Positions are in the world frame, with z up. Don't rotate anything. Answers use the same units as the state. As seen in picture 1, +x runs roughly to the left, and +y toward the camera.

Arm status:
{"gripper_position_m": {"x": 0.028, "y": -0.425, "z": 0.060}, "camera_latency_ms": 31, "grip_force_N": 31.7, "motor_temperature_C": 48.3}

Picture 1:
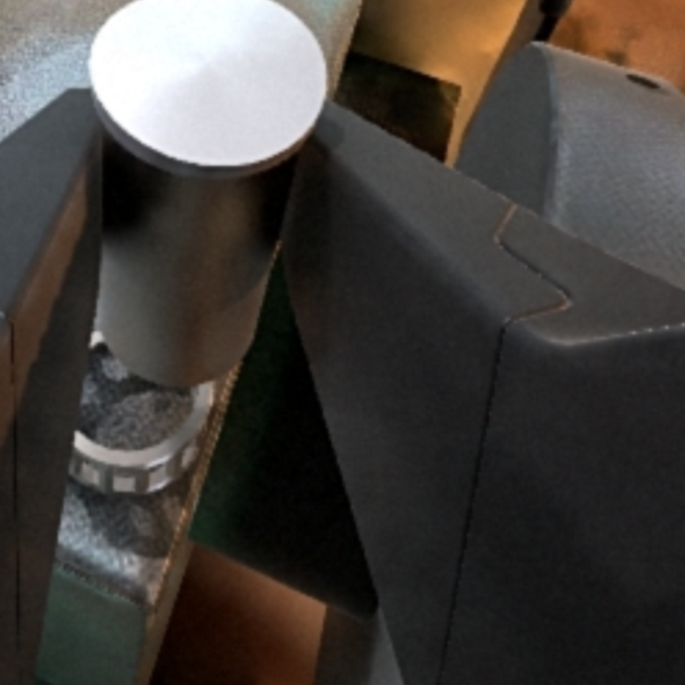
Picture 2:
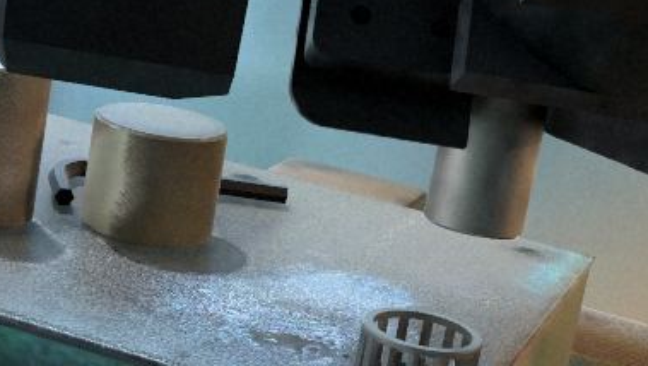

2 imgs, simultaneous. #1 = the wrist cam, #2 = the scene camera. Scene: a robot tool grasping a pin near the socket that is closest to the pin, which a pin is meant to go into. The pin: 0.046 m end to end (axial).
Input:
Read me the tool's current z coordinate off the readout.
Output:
0.060 m
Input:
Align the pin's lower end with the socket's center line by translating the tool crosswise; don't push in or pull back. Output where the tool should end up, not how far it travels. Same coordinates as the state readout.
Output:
{"x": 0.034, "y": -0.426, "z": 0.060}
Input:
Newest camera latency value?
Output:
31 ms
